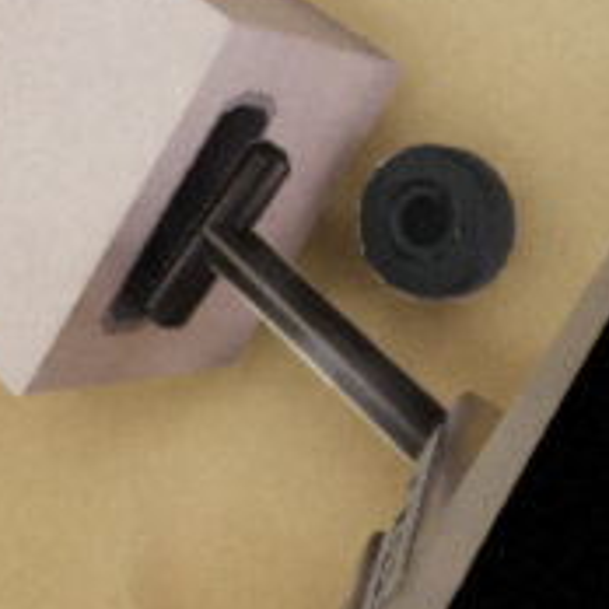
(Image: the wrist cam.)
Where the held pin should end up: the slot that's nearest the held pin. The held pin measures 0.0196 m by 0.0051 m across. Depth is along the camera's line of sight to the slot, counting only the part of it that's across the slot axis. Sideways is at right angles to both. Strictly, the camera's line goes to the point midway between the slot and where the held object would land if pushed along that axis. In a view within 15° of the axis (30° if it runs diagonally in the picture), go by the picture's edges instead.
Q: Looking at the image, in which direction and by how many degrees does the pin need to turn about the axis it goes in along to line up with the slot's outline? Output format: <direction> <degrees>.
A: counterclockwise 6
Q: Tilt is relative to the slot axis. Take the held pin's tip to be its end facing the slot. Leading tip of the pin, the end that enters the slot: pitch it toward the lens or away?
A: Toward the lens
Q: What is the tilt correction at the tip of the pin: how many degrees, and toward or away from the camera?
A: 6° toward the camera
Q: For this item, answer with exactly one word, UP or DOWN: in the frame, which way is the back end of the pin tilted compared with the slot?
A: DOWN
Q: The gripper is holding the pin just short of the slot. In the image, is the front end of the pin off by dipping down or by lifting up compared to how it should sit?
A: up
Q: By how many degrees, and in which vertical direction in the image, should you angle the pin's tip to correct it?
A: 3° down
